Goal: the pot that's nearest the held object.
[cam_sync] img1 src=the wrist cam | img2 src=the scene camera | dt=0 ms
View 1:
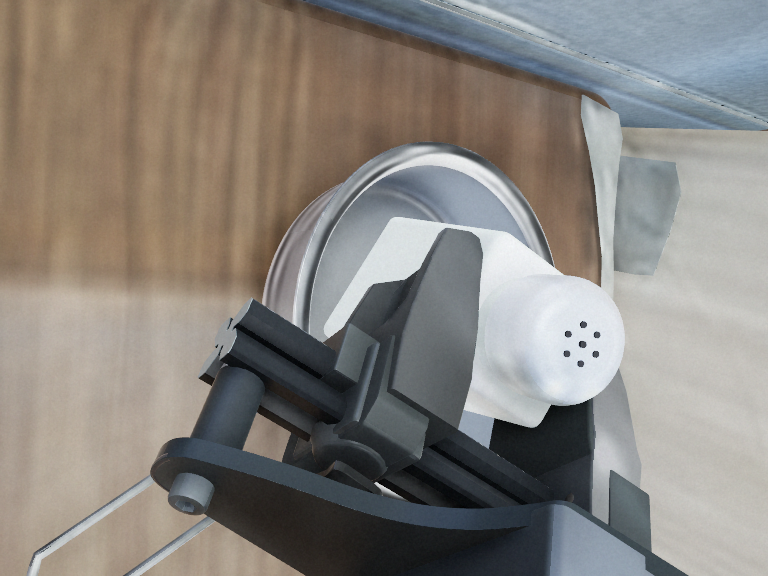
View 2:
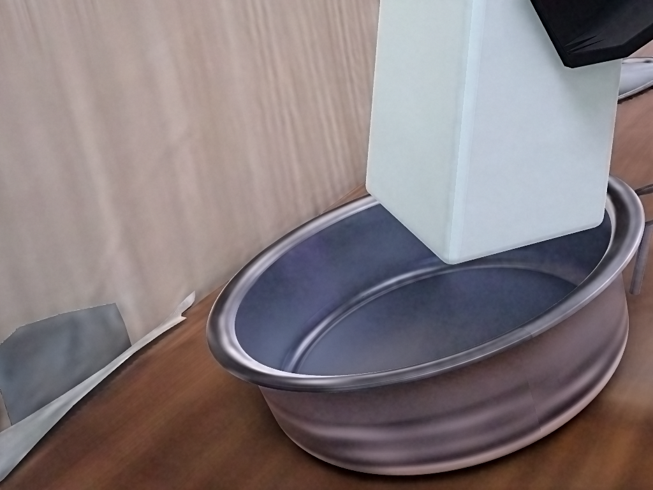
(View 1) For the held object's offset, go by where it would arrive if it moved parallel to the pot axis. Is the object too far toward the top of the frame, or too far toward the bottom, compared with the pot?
Too far toward the top
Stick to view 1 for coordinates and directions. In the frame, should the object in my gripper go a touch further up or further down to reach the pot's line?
down
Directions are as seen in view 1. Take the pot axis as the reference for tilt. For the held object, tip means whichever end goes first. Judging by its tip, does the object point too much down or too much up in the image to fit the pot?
up
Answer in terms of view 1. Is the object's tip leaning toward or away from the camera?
It's leaning away from the camera.
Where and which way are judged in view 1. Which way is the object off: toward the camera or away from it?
Toward the camera, 24.0 mm.
